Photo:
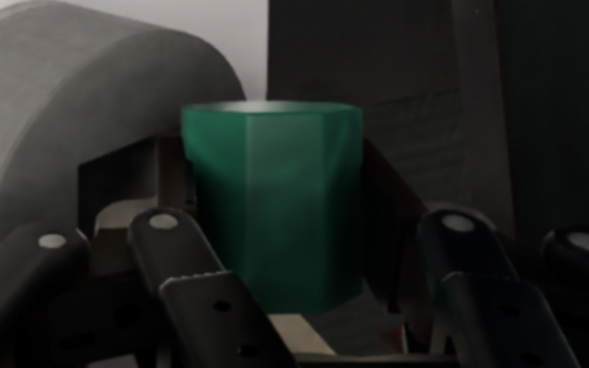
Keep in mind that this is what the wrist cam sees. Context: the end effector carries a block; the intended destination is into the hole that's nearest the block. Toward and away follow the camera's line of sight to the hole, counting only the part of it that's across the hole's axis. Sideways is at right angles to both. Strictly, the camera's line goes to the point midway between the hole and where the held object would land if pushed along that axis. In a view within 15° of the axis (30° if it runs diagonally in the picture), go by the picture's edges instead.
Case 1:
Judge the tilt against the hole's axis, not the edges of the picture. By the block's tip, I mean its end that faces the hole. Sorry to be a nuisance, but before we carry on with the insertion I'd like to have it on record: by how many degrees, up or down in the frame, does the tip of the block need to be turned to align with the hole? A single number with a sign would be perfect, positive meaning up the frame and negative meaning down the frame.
+11°
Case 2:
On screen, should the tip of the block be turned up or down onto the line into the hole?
up
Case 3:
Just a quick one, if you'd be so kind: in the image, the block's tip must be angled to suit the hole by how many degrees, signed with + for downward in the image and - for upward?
-11°
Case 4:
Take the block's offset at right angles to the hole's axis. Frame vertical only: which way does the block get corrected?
Toward the bottom
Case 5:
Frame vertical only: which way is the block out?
Toward the top
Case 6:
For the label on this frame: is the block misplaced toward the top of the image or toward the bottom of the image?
Top
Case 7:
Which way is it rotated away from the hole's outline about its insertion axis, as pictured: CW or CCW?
CW
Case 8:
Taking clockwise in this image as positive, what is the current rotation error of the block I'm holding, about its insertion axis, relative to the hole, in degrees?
+12°
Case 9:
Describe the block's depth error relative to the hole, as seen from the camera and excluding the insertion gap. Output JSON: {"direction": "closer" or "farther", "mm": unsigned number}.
{"direction": "farther", "mm": 4.3}
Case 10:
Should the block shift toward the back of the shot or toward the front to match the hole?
Toward the front
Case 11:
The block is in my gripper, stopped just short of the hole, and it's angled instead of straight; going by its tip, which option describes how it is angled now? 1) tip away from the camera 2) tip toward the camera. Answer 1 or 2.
1
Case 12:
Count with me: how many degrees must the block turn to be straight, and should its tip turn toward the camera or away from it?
6 degrees, toward the camera.
